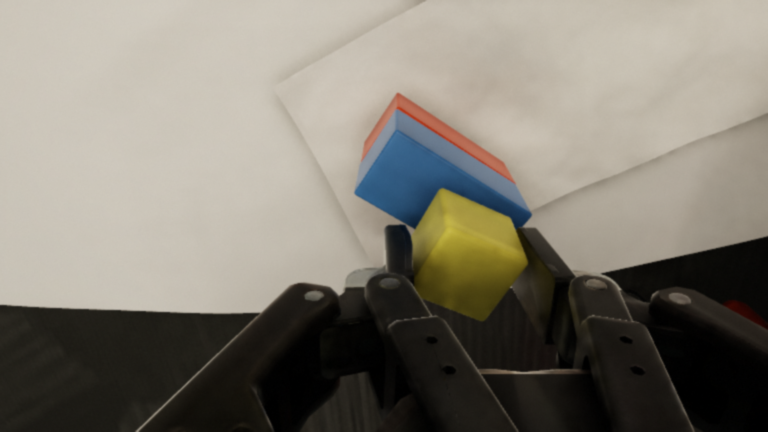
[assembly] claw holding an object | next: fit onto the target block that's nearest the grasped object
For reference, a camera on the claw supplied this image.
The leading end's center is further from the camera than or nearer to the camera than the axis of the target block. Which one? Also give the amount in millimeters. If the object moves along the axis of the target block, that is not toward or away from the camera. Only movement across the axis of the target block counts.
10.3 mm further
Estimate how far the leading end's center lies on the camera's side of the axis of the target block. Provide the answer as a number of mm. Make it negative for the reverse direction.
-10.3
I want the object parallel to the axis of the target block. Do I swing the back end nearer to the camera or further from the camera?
Nearer
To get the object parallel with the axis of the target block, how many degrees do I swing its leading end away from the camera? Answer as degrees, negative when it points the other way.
4
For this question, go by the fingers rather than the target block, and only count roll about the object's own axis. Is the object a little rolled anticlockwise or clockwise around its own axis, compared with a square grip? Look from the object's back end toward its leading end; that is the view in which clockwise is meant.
Clockwise
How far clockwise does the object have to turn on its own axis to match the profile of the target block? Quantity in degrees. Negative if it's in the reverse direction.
7
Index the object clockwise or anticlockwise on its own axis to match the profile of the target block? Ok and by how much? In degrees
7 deg clockwise
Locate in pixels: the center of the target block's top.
(443, 205)
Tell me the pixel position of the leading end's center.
(457, 231)
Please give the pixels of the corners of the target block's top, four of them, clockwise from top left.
(396, 128), (534, 215), (485, 271), (352, 194)
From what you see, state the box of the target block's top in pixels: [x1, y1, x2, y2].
[352, 128, 534, 271]
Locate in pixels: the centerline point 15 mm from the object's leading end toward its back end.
(462, 255)
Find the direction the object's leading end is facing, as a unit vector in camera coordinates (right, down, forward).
[0.01, -0.50, 0.86]
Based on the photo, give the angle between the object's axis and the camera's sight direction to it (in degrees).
33
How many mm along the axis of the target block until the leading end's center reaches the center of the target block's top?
2.4 mm
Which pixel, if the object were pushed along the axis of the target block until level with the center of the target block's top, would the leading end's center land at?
(456, 228)
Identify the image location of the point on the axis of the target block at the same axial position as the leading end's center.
(444, 207)
